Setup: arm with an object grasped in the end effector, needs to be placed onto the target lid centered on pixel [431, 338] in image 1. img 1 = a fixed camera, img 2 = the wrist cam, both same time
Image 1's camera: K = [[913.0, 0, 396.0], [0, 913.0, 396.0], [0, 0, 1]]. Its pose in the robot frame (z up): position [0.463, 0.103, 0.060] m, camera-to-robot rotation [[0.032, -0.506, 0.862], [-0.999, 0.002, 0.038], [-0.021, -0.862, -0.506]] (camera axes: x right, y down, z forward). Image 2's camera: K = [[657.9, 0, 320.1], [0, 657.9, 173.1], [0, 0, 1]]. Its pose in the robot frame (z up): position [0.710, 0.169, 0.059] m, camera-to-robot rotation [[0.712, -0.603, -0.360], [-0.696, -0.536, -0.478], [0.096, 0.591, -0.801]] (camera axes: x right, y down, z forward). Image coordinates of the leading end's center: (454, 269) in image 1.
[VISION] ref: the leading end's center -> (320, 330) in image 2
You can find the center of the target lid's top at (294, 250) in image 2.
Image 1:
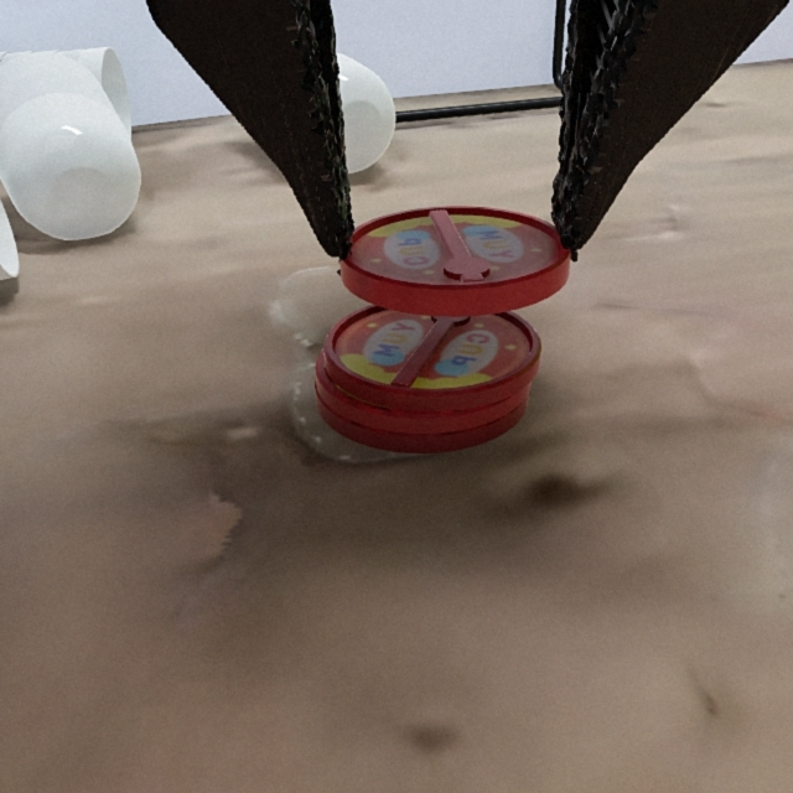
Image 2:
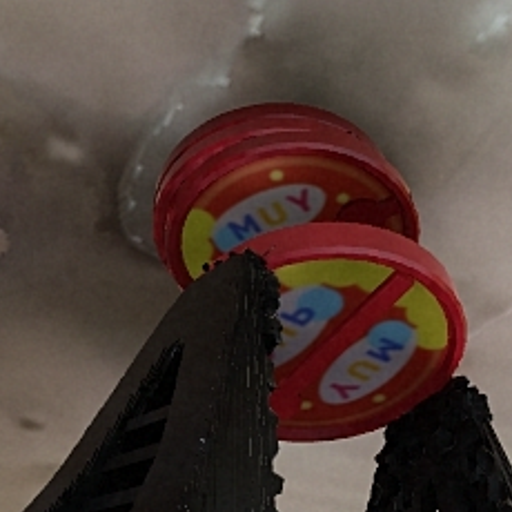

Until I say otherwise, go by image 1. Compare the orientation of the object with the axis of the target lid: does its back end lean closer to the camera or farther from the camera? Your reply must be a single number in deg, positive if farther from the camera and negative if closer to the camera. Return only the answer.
1
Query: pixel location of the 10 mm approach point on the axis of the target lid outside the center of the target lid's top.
(431, 298)
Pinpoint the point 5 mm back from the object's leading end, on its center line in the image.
(454, 247)
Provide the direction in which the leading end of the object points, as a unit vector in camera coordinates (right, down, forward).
[0.03, 0.87, 0.50]
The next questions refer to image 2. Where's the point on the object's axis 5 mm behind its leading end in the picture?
(322, 352)
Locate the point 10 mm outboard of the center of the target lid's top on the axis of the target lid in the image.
(298, 288)
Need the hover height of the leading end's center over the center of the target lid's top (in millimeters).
17.2
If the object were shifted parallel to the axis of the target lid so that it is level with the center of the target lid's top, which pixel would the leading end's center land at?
(311, 262)
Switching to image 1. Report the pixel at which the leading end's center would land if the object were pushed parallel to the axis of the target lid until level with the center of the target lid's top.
(453, 338)
